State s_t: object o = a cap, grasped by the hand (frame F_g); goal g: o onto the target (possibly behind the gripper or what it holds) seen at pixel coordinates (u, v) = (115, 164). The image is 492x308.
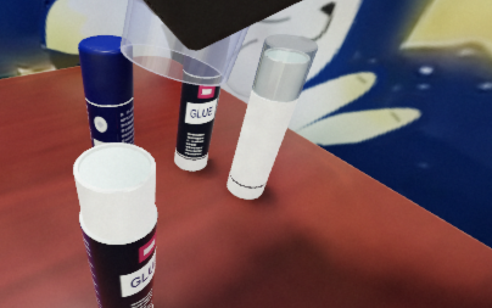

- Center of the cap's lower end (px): (174, 63)
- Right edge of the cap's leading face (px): (225, 77)
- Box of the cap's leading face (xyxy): [119, 43, 227, 86]
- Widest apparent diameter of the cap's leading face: 112 px
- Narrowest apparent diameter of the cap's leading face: 28 px
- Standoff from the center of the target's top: 25.3 mm
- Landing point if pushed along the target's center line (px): (167, 155)
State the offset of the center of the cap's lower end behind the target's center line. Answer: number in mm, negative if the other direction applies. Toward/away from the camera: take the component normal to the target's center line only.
4.5
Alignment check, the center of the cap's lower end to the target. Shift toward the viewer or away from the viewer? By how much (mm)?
4.5 mm toward
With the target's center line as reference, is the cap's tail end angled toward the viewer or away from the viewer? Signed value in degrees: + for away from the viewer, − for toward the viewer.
5
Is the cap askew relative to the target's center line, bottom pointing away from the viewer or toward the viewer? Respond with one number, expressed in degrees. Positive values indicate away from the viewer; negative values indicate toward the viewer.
-5
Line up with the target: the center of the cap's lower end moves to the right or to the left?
Left
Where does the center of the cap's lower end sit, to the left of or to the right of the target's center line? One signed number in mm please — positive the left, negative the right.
-14.8
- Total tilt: 14°
